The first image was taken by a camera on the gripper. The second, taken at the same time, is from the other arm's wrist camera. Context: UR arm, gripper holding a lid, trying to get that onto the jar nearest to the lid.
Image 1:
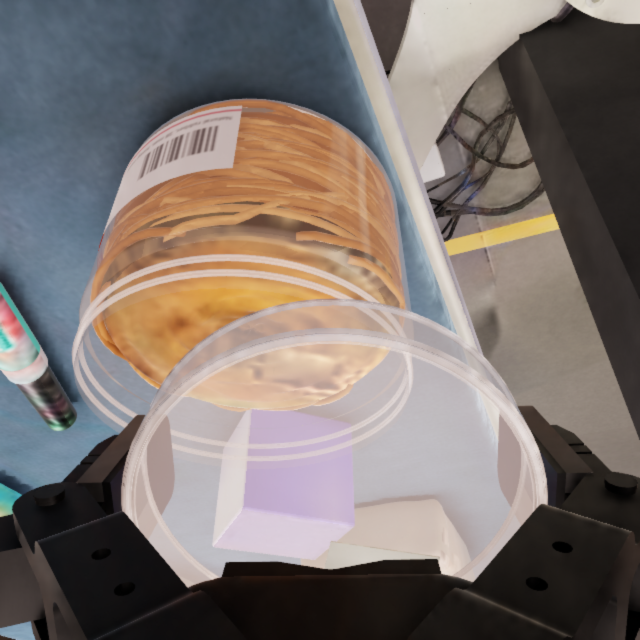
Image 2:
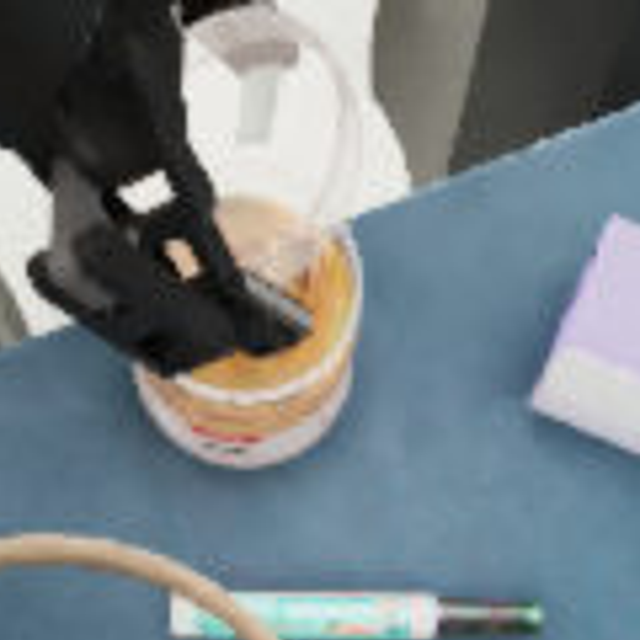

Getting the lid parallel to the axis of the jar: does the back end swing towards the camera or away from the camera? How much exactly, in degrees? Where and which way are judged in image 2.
away, 1°
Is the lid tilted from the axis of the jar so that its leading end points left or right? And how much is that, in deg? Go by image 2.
right, 27°
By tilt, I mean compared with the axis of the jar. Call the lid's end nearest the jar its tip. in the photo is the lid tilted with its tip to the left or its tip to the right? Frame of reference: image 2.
right
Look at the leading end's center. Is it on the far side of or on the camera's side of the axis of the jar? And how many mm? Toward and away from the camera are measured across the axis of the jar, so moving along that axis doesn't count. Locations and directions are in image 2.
far side, 21 mm
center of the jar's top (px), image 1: x=246, y=387
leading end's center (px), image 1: x=332, y=475
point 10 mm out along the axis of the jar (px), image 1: x=242, y=424
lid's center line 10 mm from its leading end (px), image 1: x=332, y=507
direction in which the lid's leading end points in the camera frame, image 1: [0.02, -0.40, 0.92]
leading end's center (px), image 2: x=242, y=174
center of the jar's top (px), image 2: x=242, y=276
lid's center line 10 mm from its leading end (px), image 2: x=227, y=156
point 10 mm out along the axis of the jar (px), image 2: x=241, y=260
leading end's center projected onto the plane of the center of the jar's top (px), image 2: x=242, y=215
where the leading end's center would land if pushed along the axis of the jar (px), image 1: x=331, y=388
